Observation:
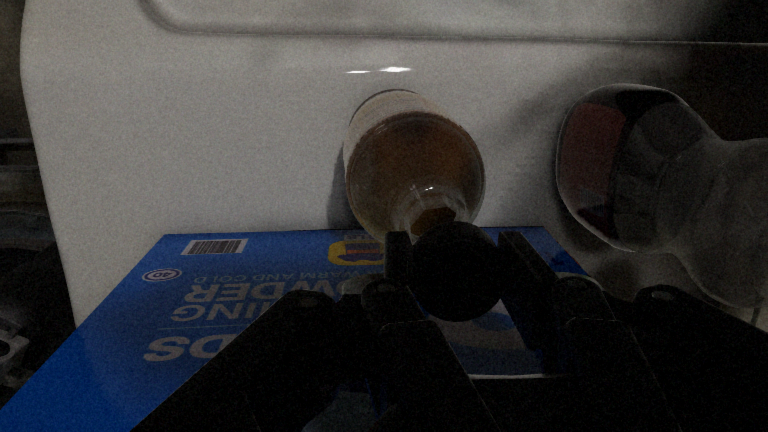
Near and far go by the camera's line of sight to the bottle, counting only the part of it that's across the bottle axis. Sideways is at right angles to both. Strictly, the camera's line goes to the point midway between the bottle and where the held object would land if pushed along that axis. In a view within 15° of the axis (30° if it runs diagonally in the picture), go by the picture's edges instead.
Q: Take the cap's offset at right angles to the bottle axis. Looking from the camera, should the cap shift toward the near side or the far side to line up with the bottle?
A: Near side
